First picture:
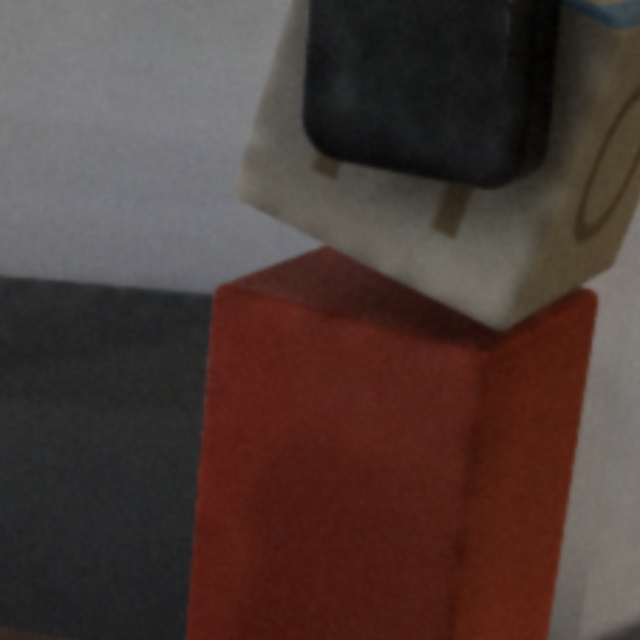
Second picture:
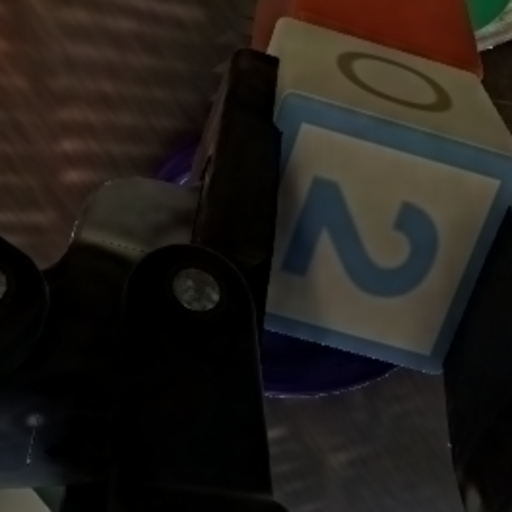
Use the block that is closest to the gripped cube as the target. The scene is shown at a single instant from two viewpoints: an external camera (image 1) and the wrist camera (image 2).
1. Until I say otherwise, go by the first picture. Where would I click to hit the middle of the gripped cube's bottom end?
x=429, y=237
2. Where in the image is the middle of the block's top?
x=414, y=286
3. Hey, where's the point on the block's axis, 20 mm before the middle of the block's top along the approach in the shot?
x=437, y=87
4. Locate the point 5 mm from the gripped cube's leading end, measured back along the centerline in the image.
x=445, y=192
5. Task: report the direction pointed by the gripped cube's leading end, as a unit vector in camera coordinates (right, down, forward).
[-0.32, 0.86, 0.40]
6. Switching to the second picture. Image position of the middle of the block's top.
x=356, y=122
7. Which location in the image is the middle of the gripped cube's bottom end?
x=345, y=136
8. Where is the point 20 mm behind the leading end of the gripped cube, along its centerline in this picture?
x=359, y=200
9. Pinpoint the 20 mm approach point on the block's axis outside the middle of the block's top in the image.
x=358, y=209
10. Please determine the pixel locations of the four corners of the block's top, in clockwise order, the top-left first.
x=297, y=11, x=488, y=74, x=409, y=221, x=232, y=167
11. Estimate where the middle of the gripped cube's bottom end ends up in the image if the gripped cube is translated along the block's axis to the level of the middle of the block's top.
x=345, y=117
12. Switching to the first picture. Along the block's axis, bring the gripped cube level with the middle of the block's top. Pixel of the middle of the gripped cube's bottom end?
x=423, y=283
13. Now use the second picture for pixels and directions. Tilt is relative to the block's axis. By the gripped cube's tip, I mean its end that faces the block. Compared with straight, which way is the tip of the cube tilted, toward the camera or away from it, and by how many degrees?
Away from the camera, 12°
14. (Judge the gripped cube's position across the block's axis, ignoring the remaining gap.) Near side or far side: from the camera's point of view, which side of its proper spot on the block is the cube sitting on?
Near side
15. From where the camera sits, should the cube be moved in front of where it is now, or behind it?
behind
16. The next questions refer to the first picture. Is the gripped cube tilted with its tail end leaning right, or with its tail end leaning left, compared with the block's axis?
Right
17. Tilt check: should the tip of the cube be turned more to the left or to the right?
right
